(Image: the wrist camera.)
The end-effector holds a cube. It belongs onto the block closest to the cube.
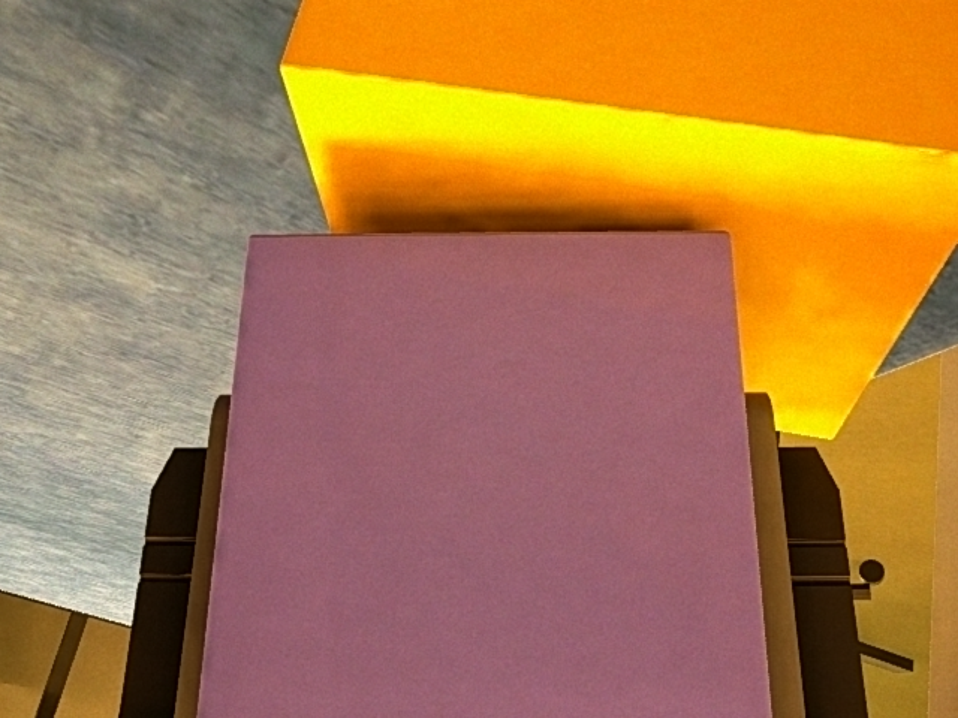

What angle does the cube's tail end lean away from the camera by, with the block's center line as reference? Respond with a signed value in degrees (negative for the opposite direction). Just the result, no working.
1
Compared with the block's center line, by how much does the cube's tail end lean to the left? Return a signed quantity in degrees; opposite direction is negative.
-11
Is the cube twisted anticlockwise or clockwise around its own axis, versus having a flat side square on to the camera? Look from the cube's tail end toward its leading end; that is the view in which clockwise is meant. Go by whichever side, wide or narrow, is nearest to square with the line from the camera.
anticlockwise
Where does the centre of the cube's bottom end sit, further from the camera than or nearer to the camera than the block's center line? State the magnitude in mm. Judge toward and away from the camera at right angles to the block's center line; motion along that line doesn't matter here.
further, 4 mm
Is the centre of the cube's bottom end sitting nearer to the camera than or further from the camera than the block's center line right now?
further
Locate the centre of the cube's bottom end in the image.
(493, 332)
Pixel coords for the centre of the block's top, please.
(609, 290)
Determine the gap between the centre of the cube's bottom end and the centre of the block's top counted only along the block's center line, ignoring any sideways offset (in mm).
7 mm
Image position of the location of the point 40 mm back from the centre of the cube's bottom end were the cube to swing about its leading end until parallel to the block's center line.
(423, 657)
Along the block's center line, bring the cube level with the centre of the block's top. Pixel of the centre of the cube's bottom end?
(504, 284)
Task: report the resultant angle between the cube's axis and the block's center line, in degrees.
11°
